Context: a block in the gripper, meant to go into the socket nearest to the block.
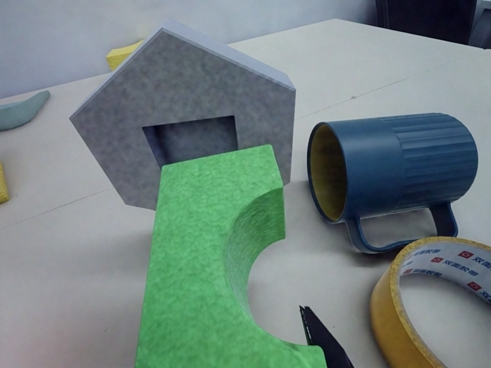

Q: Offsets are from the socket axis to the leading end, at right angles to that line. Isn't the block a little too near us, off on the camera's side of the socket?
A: Yes
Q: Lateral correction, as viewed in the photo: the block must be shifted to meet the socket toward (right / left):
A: Left
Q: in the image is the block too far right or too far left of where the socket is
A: too far right
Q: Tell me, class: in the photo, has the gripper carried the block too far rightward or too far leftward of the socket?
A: It has carried it too far rightward.
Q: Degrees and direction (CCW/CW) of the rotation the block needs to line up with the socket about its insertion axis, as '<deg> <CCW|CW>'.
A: 6 CW
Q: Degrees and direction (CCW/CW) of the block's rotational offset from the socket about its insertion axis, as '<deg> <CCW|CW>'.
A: 6 CCW
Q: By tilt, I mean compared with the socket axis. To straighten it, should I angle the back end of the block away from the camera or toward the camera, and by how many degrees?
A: Toward the camera, 8 degrees
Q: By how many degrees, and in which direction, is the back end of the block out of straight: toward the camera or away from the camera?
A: 8°, away from the camera
